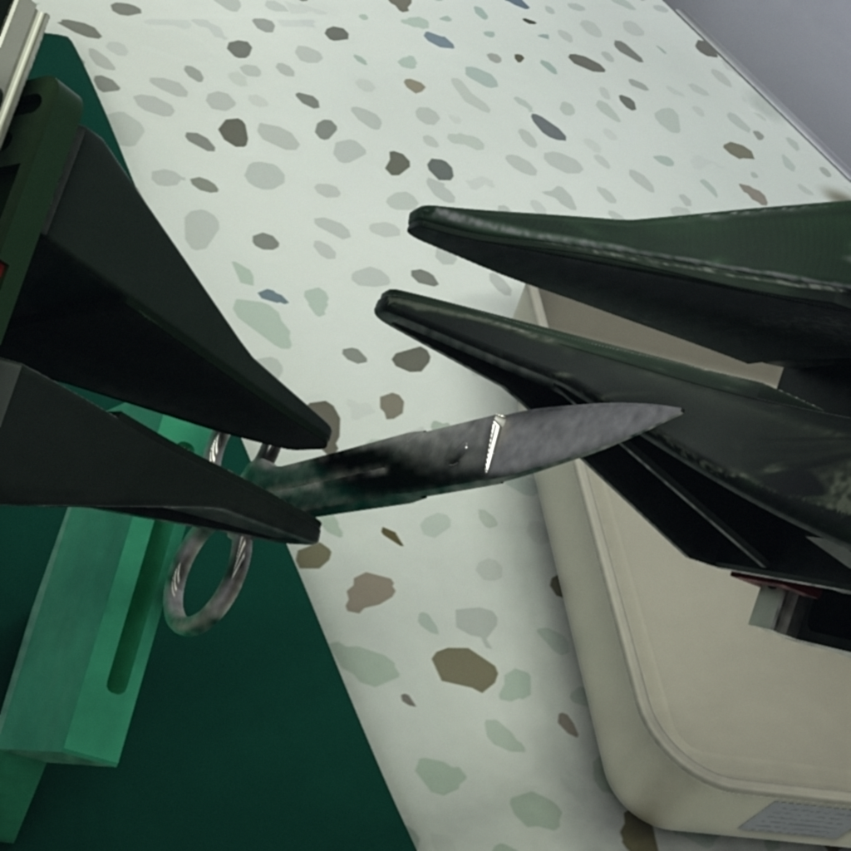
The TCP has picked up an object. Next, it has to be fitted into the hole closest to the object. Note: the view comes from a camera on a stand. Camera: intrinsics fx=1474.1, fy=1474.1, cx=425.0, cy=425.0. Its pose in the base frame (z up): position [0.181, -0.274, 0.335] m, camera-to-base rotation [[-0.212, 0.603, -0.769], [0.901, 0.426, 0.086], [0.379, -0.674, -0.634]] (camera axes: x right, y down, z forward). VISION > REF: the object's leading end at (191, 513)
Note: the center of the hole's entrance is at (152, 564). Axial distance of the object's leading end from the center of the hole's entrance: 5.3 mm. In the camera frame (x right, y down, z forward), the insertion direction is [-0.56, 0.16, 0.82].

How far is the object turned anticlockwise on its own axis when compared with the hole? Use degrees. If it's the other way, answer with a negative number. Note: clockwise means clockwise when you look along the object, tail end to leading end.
-0.9

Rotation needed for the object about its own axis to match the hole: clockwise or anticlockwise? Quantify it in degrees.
0.9° anticlockwise

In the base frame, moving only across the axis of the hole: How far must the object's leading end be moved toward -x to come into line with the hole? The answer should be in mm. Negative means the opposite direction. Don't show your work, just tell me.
-11.2

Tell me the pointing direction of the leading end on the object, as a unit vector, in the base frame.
[-0.38, -0.42, -0.83]

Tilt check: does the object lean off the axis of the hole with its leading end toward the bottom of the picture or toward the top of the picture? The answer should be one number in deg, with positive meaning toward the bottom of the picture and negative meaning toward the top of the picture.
-1.3

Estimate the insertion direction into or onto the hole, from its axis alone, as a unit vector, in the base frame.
[-0.41, -0.36, -0.84]

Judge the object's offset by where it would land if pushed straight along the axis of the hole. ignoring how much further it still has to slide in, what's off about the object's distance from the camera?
it's too far

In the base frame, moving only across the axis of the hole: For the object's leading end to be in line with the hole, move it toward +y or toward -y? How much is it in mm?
1.0 mm -y

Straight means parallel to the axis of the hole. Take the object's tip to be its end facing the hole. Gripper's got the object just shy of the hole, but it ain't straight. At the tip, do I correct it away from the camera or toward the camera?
Away

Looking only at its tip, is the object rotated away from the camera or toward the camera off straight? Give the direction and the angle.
Toward the camera, 3.4°

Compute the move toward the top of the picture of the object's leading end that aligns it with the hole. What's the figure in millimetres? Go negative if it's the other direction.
-8.4

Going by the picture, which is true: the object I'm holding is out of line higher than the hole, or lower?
higher

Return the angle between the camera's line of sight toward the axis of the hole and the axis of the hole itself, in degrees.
23.9

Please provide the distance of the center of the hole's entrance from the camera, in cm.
31.6 cm

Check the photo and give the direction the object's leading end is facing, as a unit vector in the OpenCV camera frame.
[-0.61, 0.15, 0.78]

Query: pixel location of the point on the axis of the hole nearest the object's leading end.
(162, 562)

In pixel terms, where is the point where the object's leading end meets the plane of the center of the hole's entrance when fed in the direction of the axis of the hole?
(180, 516)
